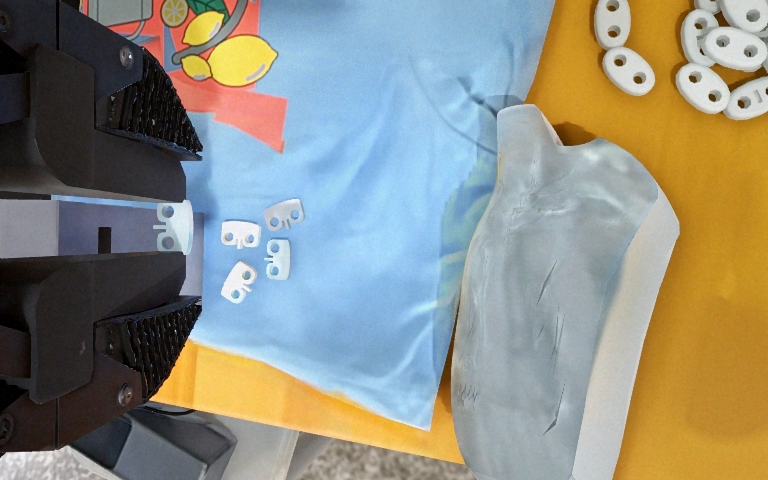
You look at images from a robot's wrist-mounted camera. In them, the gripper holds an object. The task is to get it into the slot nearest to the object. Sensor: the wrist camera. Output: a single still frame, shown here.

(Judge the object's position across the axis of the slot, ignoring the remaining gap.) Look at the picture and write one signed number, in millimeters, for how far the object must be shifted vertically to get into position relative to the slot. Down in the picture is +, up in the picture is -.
+10.9 mm
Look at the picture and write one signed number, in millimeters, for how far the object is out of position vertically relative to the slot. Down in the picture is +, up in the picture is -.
-10.9 mm
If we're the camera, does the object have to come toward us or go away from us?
away from us
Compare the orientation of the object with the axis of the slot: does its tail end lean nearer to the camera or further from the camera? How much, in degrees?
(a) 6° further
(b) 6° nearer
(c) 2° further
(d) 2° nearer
a
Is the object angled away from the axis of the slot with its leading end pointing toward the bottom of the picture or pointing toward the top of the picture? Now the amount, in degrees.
1° down
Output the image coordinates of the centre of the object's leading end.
(155,226)
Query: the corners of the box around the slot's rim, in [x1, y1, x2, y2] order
[97, 226, 111, 288]
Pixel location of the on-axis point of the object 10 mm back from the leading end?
(184,227)
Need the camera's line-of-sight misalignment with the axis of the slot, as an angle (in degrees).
52
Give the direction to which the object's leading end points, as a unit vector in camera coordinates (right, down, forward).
[-0.99, -0.01, 0.11]
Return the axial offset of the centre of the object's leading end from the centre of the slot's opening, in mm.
24.9
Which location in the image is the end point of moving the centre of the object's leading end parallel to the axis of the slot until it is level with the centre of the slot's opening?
(90,225)
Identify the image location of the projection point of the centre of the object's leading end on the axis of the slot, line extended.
(167,259)
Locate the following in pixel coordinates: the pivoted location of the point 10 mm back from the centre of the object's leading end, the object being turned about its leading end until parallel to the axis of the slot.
(182,227)
